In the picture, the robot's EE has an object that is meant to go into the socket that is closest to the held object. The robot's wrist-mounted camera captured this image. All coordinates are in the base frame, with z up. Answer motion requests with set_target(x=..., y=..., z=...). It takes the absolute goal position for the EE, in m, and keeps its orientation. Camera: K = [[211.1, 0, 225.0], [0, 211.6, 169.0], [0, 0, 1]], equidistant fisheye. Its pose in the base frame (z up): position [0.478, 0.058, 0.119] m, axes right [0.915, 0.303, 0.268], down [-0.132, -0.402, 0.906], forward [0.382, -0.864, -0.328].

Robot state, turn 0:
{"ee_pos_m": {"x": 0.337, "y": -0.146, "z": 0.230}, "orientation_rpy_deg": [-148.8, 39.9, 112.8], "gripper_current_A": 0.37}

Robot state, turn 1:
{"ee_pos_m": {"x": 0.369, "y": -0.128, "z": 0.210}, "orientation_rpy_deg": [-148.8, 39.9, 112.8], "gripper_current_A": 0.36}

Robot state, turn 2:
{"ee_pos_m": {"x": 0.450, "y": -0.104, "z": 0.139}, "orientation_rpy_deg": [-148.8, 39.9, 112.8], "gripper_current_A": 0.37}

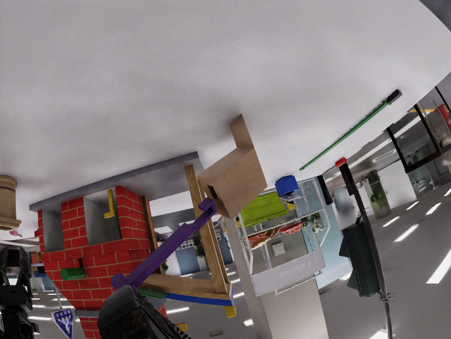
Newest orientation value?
[-148.8, 39.9, 112.8]
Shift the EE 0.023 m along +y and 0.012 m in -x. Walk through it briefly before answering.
Now at {"x": 0.450, "y": -0.104, "z": 0.139}
Move by {"x": -0.012, "y": 0.023, "z": 0.000}
x: 0.450 - 0.012 = 0.438
y: -0.104 + 0.023 = -0.081
z: 0.139 + 0.000 = 0.139
Answer: set_target(x=0.438, y=-0.081, z=0.139)
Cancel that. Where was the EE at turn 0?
{"x": 0.337, "y": -0.146, "z": 0.230}
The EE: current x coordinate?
0.450 m
